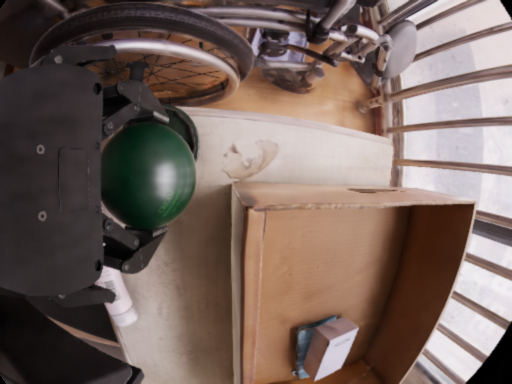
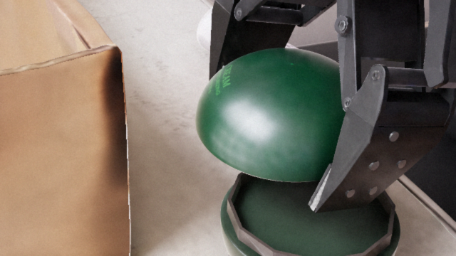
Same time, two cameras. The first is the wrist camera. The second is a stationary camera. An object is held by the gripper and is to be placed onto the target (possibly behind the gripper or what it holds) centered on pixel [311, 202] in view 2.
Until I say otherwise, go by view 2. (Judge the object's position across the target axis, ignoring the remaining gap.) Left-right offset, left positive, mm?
14.7 mm

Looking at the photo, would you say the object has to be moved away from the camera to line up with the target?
No

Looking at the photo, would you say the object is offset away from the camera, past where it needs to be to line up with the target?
Yes

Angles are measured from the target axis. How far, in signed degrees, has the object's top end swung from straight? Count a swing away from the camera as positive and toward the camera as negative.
-3°
